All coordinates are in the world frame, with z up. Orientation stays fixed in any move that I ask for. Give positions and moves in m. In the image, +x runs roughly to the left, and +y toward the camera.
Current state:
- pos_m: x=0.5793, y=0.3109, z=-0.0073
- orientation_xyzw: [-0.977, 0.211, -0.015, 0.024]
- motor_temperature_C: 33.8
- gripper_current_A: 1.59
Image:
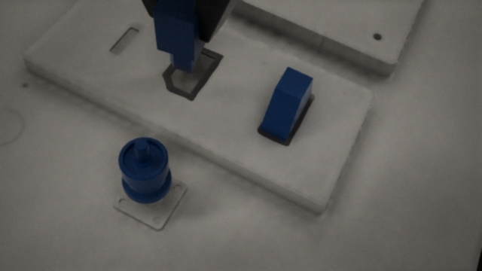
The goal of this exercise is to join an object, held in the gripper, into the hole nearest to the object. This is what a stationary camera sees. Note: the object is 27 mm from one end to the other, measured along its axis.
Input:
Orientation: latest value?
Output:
[-0.977, 0.211, -0.015, 0.024]

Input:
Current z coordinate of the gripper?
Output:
-0.0073 m
